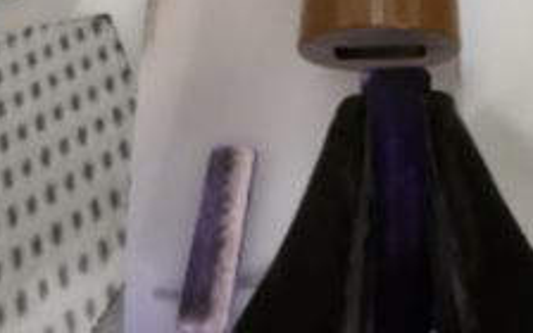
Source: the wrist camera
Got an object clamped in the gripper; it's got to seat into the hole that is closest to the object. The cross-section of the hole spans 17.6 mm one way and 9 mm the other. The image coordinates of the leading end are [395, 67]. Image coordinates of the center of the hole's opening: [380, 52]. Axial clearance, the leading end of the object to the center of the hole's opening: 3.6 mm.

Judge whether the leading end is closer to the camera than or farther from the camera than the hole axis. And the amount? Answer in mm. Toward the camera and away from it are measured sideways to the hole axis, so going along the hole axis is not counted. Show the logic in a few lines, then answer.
Leading end at [395, 67], hole at [380, 52]
Gap along the axis ≈ 3.6 mm
Pushed straight in, it lands at [394, 47]
Its miss has a component of 5.6 px closer to the camera
Scale that way ≈ 1.46 px/mm
Offset = 5.6 / 1.46 = 3.8 mm
=> Closer, 3.8 mm

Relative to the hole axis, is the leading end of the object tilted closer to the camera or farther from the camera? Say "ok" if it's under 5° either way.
Closer

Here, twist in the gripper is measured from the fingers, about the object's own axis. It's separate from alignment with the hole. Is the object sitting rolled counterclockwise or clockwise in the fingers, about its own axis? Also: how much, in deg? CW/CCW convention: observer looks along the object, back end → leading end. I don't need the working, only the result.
Clockwise, 7°

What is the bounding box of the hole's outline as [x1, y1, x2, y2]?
[331, 45, 426, 59]

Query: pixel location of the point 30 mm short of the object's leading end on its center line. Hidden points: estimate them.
[401, 264]

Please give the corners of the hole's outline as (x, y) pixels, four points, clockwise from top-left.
[331, 47], [426, 45], [424, 58], [336, 59]

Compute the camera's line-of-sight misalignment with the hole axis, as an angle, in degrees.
75°

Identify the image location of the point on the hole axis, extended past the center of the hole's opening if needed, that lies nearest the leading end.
[380, 72]
